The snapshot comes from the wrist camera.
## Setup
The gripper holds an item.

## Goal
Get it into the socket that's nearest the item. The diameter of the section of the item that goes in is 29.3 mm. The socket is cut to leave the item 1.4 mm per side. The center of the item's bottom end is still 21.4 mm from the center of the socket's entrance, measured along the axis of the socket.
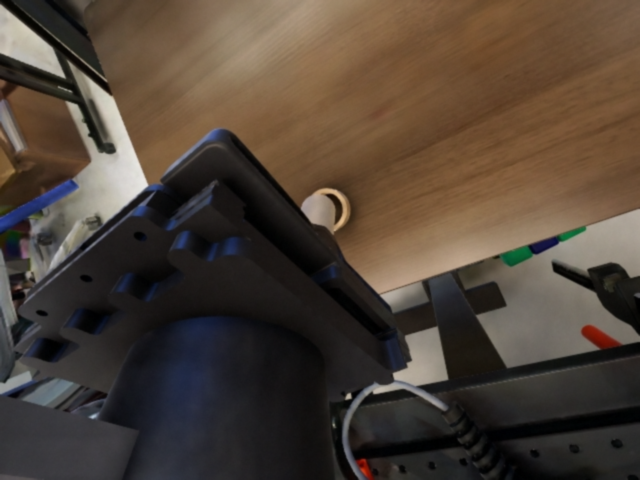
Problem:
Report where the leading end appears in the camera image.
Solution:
x=318, y=210
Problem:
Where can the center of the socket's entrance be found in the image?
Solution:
x=325, y=210
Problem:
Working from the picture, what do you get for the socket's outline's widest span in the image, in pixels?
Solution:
35 px
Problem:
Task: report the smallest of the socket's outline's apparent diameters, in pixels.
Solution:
33 px
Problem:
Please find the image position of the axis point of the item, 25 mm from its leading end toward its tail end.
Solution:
x=316, y=222
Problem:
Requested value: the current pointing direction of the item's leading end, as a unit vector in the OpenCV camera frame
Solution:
[0.07, -0.47, 0.88]
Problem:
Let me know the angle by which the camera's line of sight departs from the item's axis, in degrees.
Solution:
22 degrees
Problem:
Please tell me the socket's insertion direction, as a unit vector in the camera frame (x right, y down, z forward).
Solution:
[0.32, -0.09, 0.94]
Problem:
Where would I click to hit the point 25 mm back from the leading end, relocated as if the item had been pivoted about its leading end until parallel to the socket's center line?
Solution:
x=308, y=210
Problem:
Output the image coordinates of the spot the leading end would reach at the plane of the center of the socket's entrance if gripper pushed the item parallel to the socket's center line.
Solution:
x=325, y=210
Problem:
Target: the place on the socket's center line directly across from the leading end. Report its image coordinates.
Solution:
x=318, y=210
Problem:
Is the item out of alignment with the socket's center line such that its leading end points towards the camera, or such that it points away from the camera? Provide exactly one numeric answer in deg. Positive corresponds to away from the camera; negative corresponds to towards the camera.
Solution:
+15
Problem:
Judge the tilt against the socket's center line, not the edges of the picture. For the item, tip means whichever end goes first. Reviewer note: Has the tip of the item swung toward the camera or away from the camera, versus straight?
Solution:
The tip has swung 15° away from the camera.
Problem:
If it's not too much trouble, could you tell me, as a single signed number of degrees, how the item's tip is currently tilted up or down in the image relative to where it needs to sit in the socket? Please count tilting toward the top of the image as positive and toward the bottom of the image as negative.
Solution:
+22°
